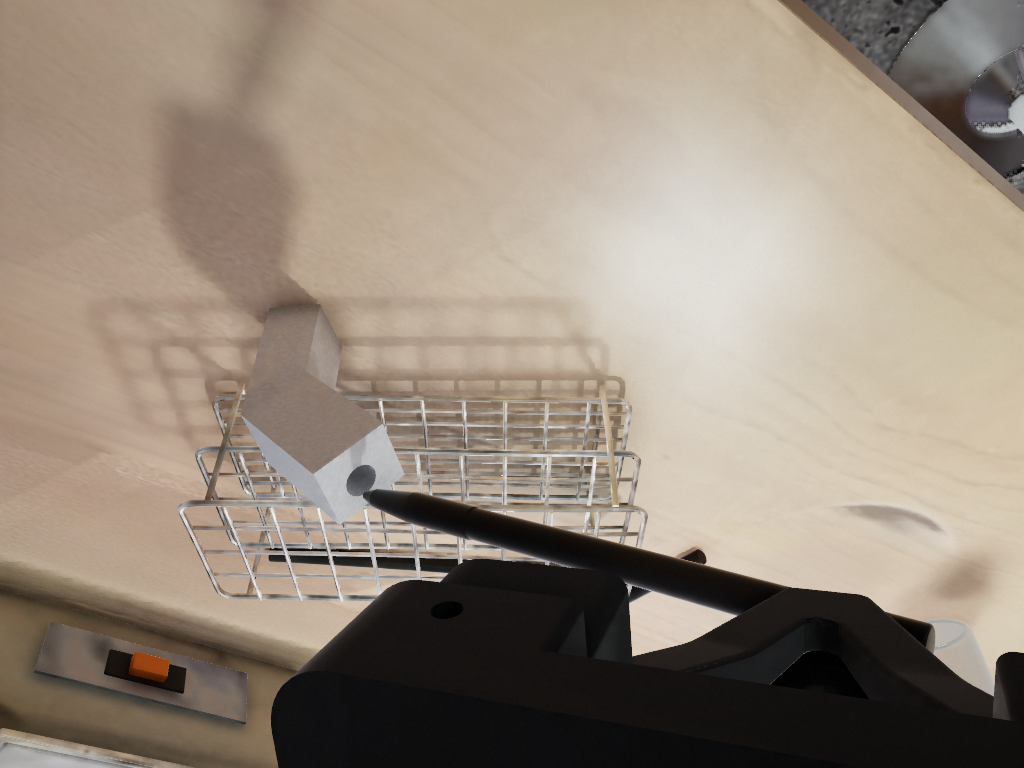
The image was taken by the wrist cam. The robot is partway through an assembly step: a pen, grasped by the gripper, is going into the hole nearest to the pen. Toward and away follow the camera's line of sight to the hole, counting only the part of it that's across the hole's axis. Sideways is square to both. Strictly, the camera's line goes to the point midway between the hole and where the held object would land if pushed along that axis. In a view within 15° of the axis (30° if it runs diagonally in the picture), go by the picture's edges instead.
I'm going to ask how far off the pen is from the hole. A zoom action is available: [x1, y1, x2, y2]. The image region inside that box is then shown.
[310, 420, 460, 570]
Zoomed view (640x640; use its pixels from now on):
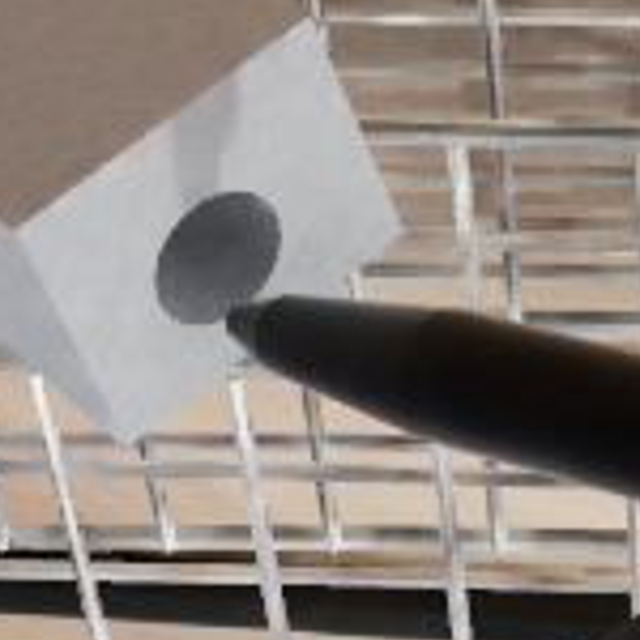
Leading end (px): [234, 320]
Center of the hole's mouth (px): [218, 258]
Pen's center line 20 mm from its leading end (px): [446, 378]
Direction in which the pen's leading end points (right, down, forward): [-0.76, -0.09, 0.64]

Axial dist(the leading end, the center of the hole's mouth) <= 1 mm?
No
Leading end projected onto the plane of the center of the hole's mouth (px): [200, 293]
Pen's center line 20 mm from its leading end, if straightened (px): [412, 461]

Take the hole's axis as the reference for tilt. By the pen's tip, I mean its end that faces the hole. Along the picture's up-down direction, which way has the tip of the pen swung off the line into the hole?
Downward

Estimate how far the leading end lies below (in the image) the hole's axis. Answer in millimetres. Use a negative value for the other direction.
2.5
